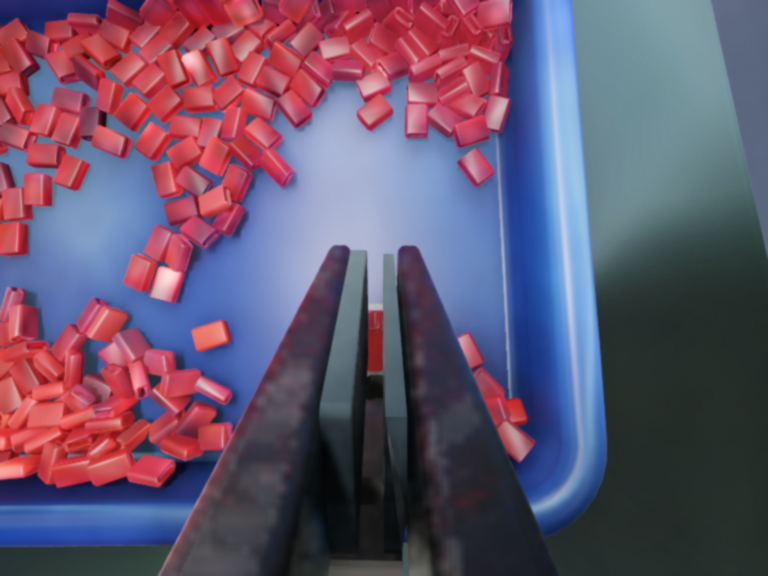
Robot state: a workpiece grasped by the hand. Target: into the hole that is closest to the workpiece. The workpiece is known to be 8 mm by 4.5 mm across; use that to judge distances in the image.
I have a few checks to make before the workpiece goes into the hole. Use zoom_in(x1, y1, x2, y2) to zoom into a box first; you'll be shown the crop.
zoom_in(300, 280, 440, 420)
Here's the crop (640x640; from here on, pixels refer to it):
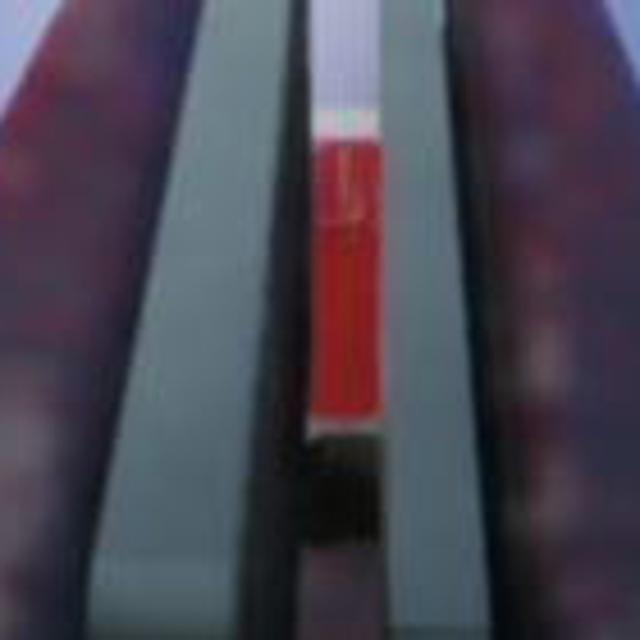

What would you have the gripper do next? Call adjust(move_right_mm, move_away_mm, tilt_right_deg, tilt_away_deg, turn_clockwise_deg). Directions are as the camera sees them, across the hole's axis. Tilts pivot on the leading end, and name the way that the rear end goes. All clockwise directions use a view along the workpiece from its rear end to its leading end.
adjust(0.0, 0.1, -1, 9, 2)

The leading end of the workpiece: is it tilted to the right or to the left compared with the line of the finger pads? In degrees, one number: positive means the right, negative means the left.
0
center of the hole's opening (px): (347, 489)
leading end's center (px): (344, 370)
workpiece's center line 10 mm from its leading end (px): (342, 204)
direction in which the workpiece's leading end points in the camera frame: [0.00, 0.84, 0.54]
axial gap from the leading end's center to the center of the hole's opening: 7.0 mm
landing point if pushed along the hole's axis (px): (348, 490)
